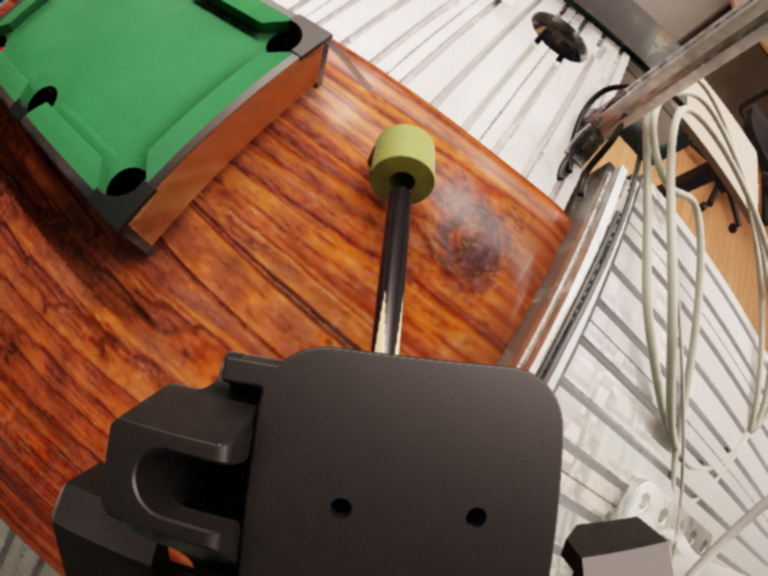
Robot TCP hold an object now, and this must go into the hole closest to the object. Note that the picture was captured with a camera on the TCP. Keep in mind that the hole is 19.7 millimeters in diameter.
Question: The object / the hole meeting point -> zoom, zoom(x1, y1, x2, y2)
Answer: zoom(360, 160, 460, 260)
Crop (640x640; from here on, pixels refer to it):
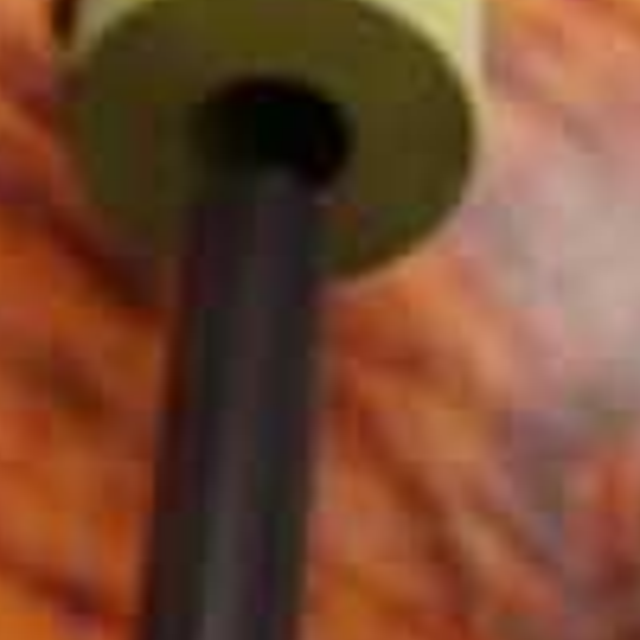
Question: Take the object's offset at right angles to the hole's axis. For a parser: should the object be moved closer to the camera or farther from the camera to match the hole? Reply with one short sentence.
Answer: It should be moved closer to the camera.
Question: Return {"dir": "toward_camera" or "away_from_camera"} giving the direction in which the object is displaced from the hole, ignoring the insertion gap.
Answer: {"dir": "away_from_camera"}
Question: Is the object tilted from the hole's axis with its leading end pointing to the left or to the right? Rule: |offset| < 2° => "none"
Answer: none
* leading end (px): [257, 206]
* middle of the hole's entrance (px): [269, 140]
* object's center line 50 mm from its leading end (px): [228, 521]
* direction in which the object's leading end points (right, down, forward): [0.09, -0.81, 0.58]
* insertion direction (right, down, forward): [0.09, -0.82, 0.56]
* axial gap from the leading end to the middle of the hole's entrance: 8.9 mm
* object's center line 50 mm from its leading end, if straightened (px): [229, 527]
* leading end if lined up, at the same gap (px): [265, 189]
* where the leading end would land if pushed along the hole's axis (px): [262, 158]
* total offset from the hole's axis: 3.0 mm
